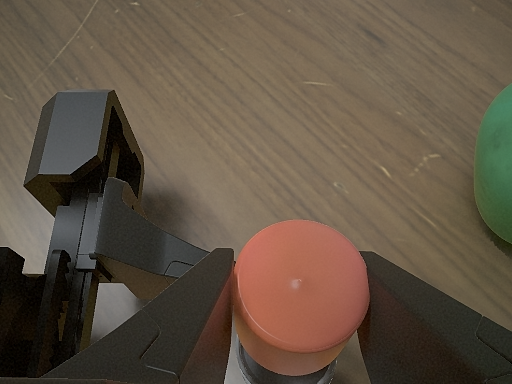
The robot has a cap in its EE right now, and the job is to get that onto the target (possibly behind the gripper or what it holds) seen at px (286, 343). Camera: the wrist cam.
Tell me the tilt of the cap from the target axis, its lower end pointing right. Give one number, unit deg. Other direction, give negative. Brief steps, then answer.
Lower end at (291, 314)
20 mm back along its center line: (299, 287)
If it were straight, that would be at (291, 294)
The difference has a component of 8.4 px right
At about 5.0 px/mm, that's 8.4 / 5.0 = 1.7 mm
Its top leans asin(1.7 / 20) = 5° that way, so its lower end points left
Answer: -5
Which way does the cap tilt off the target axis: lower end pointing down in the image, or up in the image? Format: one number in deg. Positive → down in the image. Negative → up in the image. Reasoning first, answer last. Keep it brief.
Lower end at (291, 314)
20 mm back along its center line: (299, 287)
If it were straight, that would be at (291, 294)
The difference has a component of 6.5 px up in the image
At about 4.94 px/mm, that's 6.5 / 4.94 = 1.3 mm
Its top leans asin(1.3 / 20) = 4° that way, so its lower end points down in the image
Answer: 4
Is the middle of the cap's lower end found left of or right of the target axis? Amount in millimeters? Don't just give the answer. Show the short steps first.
Lower end at (291, 314), target at (286, 343)
Gap along the axis ≈ 4.3 mm
Pushed straight on, it lands at (292, 318)
Its miss has a component of 6.6 px right
Scale that way ≈ 4.14 px/mm
Offset = 6.6 / 4.14 = 1.6 mm
Answer: 1.6 mm right
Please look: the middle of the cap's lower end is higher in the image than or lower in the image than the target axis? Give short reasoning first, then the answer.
Lower end at (291, 314), target at (286, 343)
Gap along the axis ≈ 4.3 mm
Pushed straight on, it lands at (292, 318)
Its miss has a component of 25.1 px up in the image
Scale that way ≈ 4.23 px/mm
Offset = 25.1 / 4.23 = 5.9 mm
Answer: higher
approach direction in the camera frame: [0.07, 0.43, 0.90]
